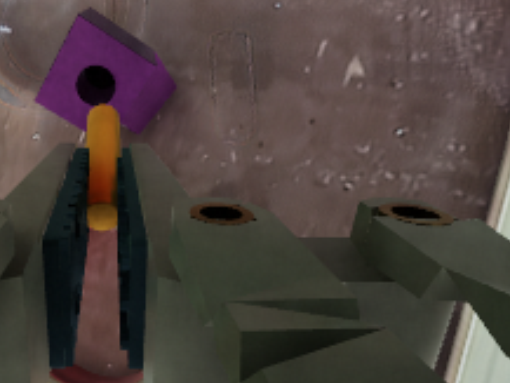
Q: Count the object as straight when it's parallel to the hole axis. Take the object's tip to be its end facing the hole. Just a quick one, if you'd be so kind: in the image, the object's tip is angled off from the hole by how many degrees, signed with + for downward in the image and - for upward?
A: -15°
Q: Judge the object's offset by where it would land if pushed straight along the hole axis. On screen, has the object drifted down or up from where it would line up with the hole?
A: Down
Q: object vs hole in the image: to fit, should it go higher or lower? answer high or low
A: high
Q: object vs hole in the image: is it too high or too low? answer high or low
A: low
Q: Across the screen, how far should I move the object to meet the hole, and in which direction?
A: 3.8 mm to the left
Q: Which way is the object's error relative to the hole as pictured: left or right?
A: Right
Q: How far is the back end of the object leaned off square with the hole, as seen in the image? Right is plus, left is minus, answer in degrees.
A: 4°
